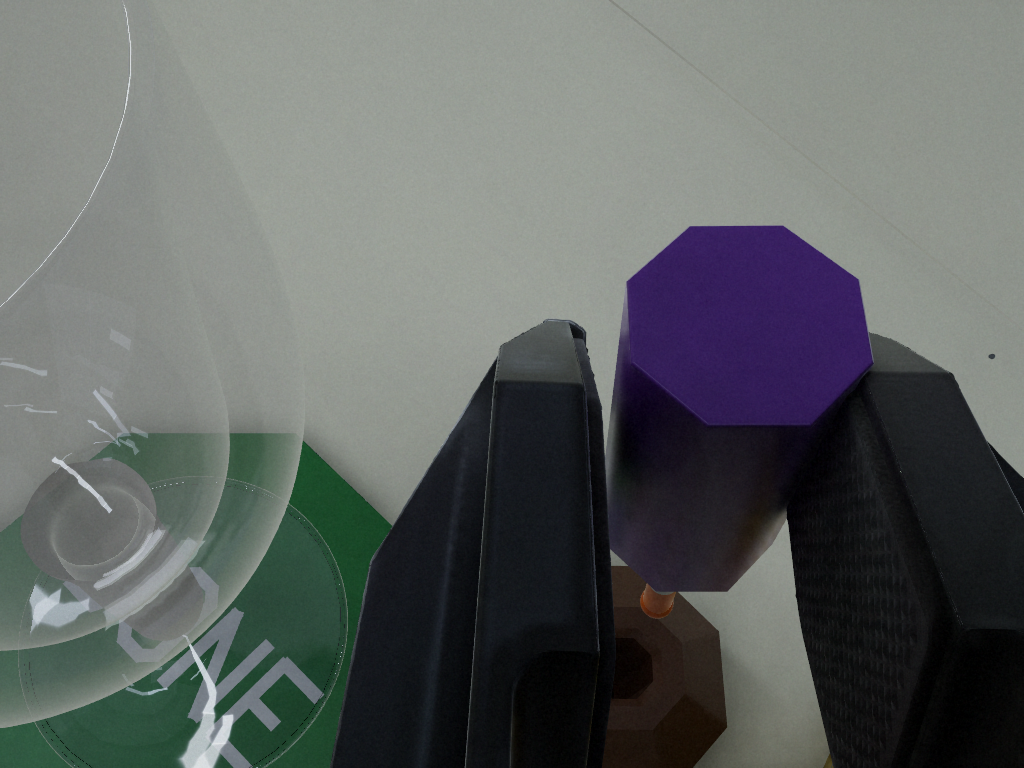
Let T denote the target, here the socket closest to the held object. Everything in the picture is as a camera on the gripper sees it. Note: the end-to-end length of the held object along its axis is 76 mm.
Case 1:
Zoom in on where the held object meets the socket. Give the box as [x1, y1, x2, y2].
[470, 470, 760, 760]
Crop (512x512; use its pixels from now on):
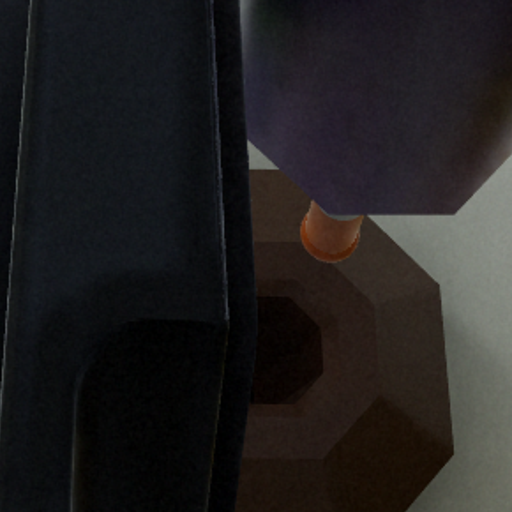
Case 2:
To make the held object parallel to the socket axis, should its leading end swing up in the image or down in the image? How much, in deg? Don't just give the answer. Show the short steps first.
Leading end at (327, 240)
30 mm back along its center line: (369, 108)
If it were straight, that would be at (433, 138)
The difference has a component of 29.7 px up in the image
At about 15.06 px/mm, that's 29.7 / 15.06 = 2.0 mm
Its rear end leans asin(2.0 / 30) = 4° that way, so its leading end points down in the image
So: Up, 4°
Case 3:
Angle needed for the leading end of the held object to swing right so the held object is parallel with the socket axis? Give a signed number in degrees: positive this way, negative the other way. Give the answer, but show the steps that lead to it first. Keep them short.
Leading end at (327, 240)
30 mm back along its center line: (369, 108)
If it were straight, that would be at (433, 138)
The difference has a component of 60.0 px left
At about 15.11 px/mm, that's 60.0 / 15.11 = 4.0 mm
Its rear end leans asin(4.0 / 30) = 8° that way, so its leading end points right
So: -8
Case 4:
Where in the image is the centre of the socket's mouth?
(273, 347)
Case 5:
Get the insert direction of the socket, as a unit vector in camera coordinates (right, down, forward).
[-0.10, 0.41, 0.90]
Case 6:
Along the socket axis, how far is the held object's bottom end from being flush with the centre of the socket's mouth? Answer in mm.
49.2 mm
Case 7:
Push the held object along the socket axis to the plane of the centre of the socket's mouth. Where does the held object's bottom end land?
(219, 345)
